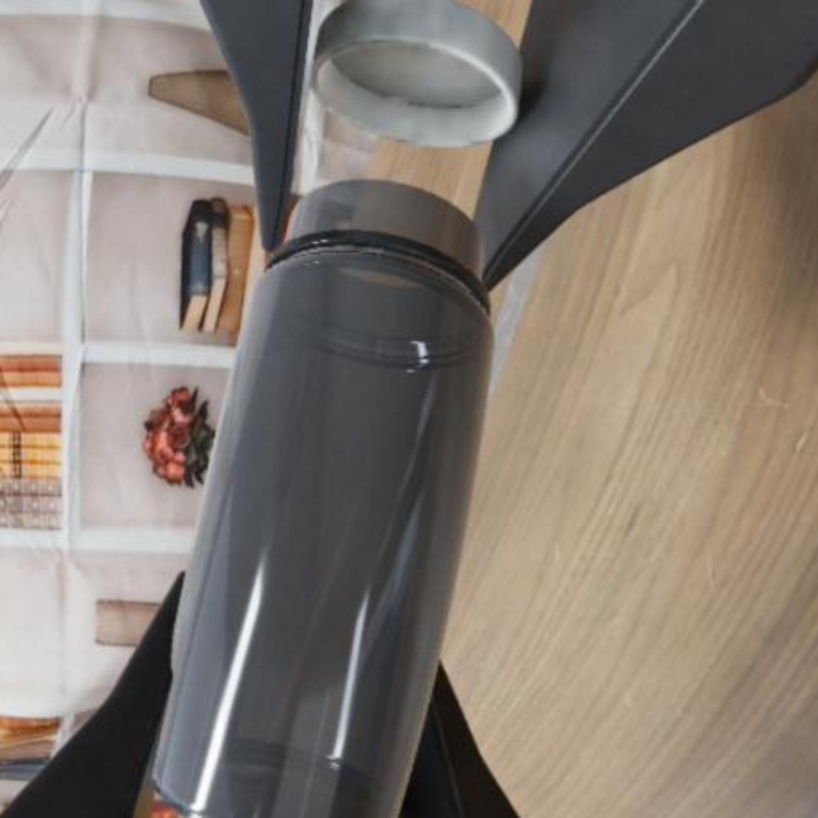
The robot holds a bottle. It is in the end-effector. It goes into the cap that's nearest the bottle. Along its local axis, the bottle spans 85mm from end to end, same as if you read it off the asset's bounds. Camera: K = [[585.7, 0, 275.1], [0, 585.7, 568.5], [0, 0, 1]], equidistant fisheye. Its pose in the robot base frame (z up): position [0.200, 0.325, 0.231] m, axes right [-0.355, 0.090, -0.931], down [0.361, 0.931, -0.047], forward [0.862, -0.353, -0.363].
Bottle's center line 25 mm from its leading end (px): (360, 383)

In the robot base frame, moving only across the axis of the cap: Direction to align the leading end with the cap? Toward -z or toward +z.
-z
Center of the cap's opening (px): (412, 99)
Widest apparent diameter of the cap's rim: 192 px
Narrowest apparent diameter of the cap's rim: 94 px

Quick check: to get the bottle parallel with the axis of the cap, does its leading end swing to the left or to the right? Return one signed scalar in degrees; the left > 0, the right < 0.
-0.4

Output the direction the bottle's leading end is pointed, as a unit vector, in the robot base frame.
[-0.44, -0.89, -0.14]
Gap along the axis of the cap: 28.5 mm
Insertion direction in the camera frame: [0.19, -0.95, -0.25]
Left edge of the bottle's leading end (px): (290, 223)
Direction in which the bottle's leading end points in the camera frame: [0.21, -0.98, -0.01]
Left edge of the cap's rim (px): (316, 84)
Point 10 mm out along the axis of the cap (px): (404, 145)

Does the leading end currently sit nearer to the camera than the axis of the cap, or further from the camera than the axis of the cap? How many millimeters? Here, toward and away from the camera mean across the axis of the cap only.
Nearer, 1.7 mm

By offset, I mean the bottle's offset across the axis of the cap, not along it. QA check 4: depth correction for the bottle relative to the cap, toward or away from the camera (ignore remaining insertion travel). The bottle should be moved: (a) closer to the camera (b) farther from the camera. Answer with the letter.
b

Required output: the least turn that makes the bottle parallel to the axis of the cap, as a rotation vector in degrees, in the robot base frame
[-4, 4, -13]

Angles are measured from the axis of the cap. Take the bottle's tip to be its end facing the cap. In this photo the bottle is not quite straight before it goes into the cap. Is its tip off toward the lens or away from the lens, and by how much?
Away from the lens, 14.2°
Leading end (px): (386, 239)

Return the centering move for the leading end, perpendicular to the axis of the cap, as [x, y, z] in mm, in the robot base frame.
[1.1, -0.9, -0.8]
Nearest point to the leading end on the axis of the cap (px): (386, 242)
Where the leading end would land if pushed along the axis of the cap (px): (412, 94)
